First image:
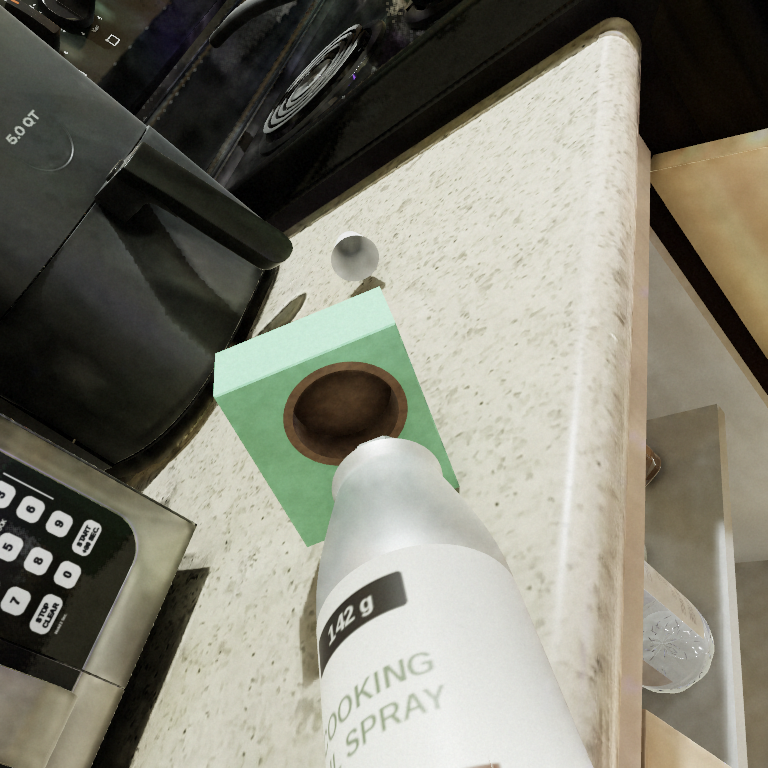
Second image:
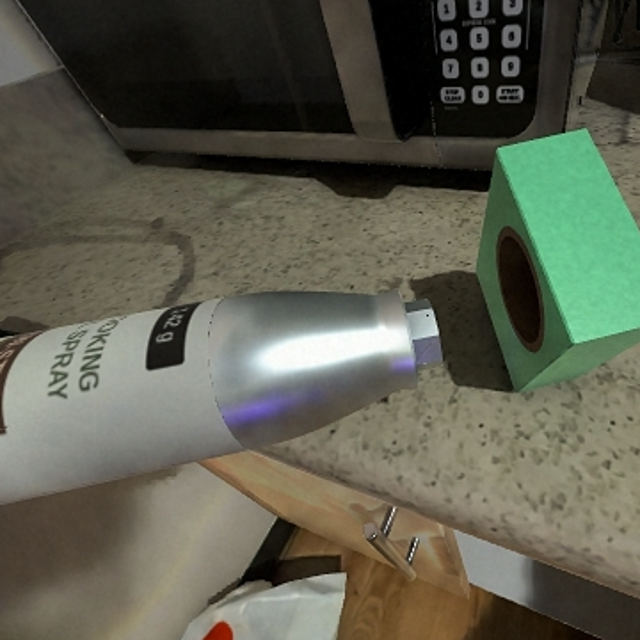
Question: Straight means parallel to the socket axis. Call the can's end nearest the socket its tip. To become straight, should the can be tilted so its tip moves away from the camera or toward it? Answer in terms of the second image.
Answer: It should be tilted so its tip moves toward the camera.
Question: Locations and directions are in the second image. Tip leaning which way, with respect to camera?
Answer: Away from the camera.
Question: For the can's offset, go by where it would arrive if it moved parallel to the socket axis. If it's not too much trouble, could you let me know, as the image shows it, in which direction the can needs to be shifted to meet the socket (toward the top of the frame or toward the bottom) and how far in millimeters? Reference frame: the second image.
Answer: Toward the top of the frame, 8 mm
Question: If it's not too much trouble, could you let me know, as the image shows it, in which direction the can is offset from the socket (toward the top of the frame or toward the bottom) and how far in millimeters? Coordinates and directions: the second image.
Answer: Toward the bottom of the frame, 8 mm
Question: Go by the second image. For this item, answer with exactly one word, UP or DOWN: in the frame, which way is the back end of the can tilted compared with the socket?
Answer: UP
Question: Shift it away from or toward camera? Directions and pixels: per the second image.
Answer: Away
